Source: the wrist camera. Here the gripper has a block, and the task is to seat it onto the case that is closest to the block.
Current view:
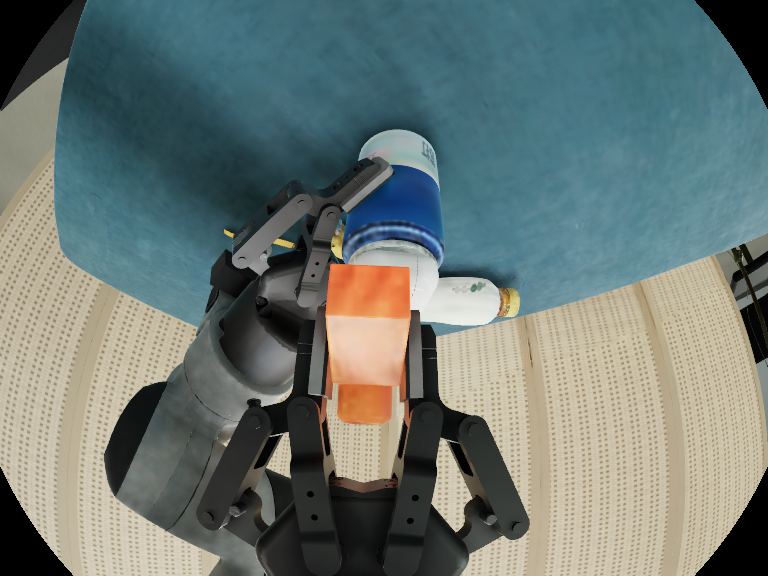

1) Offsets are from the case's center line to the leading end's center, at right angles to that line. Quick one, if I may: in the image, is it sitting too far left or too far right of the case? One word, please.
left
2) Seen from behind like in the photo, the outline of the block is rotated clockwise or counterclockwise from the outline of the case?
counterclockwise
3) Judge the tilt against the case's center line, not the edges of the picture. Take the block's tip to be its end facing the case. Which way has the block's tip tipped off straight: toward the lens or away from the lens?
Toward the lens, by 7°.
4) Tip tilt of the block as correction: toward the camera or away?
As correction, the tip should be tilted 7° away from the camera.
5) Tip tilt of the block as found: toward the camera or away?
As found, the tip is tilted 7° toward the camera.
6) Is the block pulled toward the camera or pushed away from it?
pulled
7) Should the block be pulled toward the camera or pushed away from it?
pushed
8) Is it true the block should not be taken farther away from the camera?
No
